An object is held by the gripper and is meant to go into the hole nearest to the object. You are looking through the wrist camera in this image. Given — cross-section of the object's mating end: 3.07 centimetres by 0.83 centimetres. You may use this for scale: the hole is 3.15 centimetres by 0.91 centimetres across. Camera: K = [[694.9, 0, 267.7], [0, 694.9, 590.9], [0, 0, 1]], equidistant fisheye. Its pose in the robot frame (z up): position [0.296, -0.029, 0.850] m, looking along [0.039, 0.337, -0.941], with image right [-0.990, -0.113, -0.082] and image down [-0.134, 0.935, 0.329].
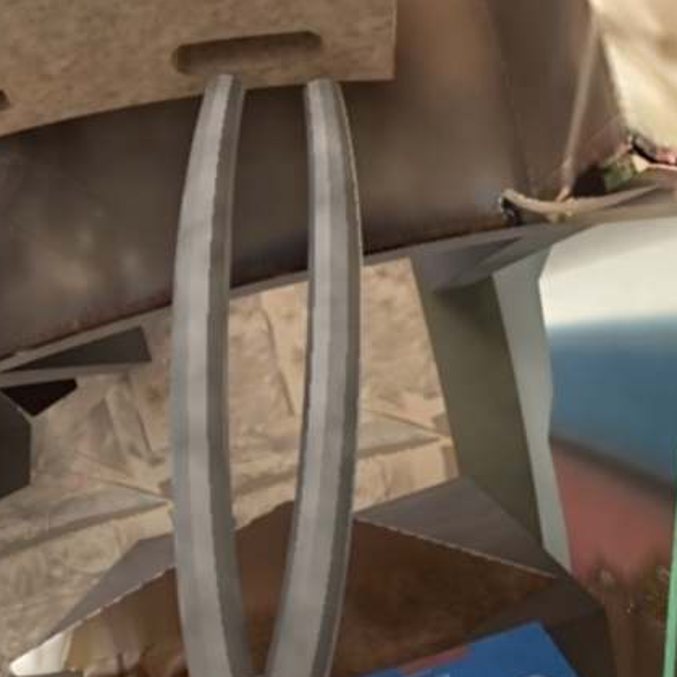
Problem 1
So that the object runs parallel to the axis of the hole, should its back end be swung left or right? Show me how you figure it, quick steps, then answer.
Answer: Leading end at [274, 86]
50 mm back along its center line: [267, 310]
If it were straight, that would be at [286, 293]
The difference has a component of 19.9 px left
At about 6.28 px/mm, that's 19.9 / 6.28 = 3.2 mm
Its back end leans asin(3.2 / 50) = 4° that way, so its leading end points right
Answer: Right
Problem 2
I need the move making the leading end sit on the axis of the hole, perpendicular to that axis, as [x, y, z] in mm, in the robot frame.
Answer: [4.8, 0.7, 0.4]
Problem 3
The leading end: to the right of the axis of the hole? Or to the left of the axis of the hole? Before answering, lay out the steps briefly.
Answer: Leading end at [274, 86], hole at [247, 52]
Gap along the axis ≈ 11.4 mm
Pushed straight in, it lands at [272, 52]
Its miss has a component of 24.7 px right
Scale that way ≈ 5.03 px/mm
Offset = 24.7 / 5.03 = 4.9 mm
Answer: Right
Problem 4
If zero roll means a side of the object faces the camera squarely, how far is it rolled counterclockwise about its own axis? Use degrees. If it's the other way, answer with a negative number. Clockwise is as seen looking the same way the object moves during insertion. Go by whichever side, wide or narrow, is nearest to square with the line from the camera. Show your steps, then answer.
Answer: Across its leading end, its midline runs from [207, 84] to [340, 90]
Square to the camera, that would run from [207, 85] to [341, 89]
So it's rolled about 1° clockwise
Answer: -1
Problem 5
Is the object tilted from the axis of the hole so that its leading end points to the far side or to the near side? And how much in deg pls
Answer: 7° to the near side
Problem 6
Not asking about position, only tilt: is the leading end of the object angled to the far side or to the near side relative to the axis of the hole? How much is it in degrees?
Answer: 7° to the near side
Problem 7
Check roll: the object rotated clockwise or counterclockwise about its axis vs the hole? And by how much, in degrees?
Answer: 8° clockwise
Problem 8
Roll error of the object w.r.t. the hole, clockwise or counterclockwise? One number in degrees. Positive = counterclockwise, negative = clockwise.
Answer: -8
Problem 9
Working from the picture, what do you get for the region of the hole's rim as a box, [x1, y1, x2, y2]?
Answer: [169, 30, 326, 76]
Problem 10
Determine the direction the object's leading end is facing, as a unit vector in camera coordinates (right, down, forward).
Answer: [0.03, -1.00, 0.01]
